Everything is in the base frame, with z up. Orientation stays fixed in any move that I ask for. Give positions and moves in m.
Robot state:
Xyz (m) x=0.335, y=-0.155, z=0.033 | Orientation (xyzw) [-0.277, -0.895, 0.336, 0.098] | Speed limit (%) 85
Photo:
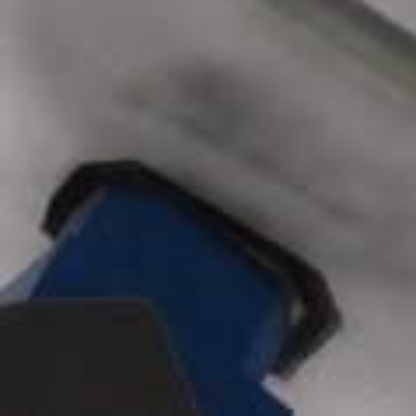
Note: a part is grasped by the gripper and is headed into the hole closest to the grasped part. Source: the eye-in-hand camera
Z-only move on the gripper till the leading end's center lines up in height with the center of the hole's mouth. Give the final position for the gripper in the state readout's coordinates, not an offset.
x=0.335, y=-0.155, z=0.031
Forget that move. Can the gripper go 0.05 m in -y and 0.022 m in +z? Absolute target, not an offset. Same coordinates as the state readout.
x=0.335, y=-0.205, z=0.055
